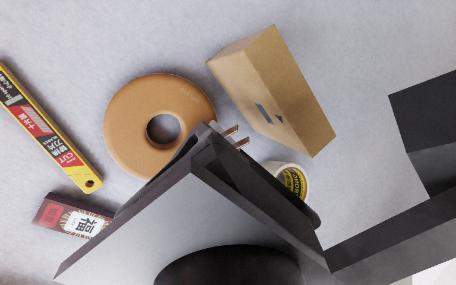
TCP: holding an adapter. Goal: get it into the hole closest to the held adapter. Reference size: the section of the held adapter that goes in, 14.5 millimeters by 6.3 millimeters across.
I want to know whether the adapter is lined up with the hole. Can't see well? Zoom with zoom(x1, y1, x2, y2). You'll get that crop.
zoom(190, 70, 290, 170)
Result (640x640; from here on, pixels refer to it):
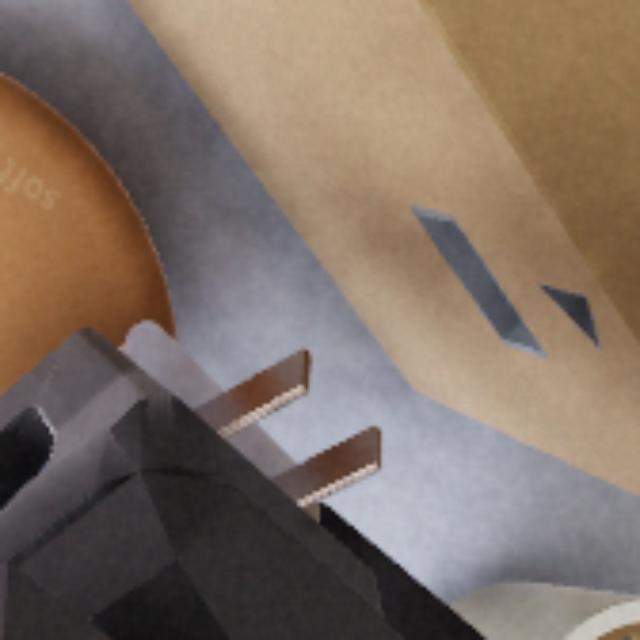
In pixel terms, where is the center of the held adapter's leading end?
x=344, y=408
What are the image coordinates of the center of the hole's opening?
x=479, y=283
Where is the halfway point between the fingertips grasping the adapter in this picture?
x=173, y=456
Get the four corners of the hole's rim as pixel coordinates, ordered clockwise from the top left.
x=415, y=214, x=455, y=222, x=543, y=352, x=501, y=337
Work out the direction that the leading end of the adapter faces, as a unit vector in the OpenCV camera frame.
[0.79, -0.41, -0.46]
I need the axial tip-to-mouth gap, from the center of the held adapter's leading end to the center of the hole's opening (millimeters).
20
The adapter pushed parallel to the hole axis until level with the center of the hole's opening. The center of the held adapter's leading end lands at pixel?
x=483, y=286
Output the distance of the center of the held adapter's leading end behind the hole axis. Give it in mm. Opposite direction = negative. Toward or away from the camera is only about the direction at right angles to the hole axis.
0
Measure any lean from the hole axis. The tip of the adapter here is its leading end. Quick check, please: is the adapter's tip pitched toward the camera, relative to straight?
Yes
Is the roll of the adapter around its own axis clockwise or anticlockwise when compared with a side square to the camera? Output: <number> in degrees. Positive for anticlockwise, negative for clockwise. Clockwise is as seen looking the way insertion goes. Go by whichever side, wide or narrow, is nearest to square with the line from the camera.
-35
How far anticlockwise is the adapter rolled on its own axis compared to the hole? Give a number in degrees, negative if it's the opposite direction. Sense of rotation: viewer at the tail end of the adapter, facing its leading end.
-9
